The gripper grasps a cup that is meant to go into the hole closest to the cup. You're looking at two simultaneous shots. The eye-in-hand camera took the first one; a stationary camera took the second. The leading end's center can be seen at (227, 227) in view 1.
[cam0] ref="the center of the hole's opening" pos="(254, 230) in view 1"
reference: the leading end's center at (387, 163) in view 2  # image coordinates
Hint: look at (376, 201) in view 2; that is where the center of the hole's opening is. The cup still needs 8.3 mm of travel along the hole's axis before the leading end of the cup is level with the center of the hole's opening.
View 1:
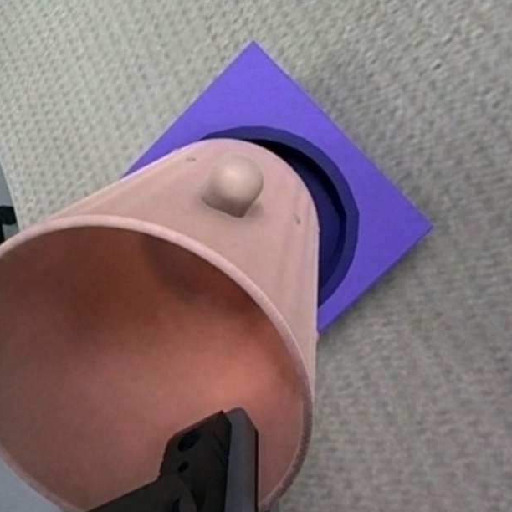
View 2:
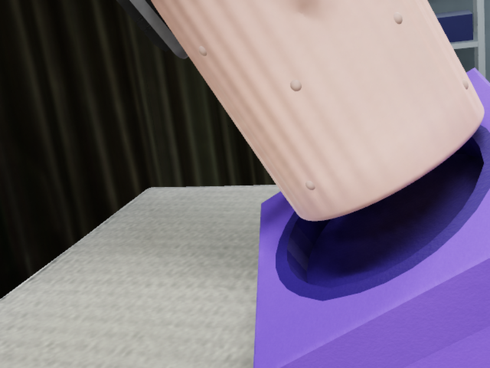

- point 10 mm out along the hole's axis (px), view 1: (254, 237)
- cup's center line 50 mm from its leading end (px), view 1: (190, 286)
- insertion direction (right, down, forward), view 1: [-0.01, -0.15, 0.99]
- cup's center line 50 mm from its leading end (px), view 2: (314, 43)
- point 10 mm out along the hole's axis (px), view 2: (361, 182)
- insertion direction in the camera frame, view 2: [0.61, 0.72, 0.35]
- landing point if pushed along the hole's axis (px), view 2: (399, 179)
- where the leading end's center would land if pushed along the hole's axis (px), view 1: (228, 222)

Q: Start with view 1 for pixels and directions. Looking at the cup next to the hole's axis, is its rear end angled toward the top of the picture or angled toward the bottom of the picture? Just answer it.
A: down

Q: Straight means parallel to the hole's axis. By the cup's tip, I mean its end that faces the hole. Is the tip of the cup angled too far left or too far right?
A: Too far right

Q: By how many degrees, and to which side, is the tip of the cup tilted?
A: 11° to the right

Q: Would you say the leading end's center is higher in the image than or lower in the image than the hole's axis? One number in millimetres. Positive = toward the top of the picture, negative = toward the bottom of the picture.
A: +3.8

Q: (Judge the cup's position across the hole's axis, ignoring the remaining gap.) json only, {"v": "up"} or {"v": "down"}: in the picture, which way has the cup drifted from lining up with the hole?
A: {"v": "up"}

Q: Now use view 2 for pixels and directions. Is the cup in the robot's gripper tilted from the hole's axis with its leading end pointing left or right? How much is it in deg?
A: left, 5°
